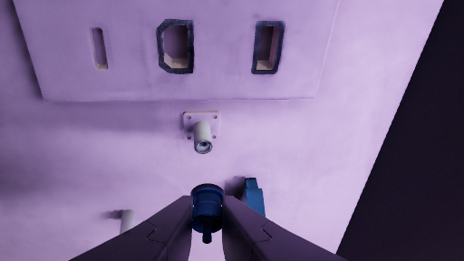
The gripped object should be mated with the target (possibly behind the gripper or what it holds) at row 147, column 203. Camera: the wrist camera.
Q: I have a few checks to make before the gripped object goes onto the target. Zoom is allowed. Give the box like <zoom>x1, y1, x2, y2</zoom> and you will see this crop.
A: <zoom>120, 81, 300, 261</zoom>
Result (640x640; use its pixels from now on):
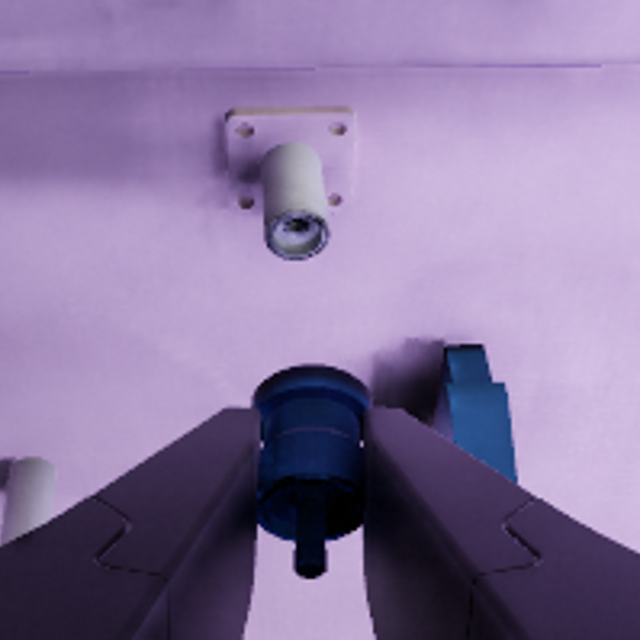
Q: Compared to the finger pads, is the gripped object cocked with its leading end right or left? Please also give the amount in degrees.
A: 0.0 degrees
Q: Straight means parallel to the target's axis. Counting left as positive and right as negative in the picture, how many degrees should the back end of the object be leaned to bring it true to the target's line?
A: -4.6°
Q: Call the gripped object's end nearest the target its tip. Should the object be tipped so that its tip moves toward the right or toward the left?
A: Its tip should move toward the left.
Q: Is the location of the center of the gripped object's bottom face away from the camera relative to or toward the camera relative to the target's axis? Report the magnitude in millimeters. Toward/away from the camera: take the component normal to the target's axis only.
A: Away, 3.3 mm
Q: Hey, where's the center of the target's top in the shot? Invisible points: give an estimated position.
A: (297, 237)
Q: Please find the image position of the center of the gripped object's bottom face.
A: (312, 401)
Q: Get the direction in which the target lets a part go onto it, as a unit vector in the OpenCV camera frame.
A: [-0.12, -0.62, 0.78]
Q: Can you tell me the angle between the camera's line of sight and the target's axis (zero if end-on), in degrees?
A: 41.0 degrees
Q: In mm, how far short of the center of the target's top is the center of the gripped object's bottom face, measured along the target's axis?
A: 24.8 mm
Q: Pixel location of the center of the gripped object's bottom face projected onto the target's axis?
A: (310, 381)
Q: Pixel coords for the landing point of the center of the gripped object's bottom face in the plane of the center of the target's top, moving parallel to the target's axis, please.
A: (298, 256)
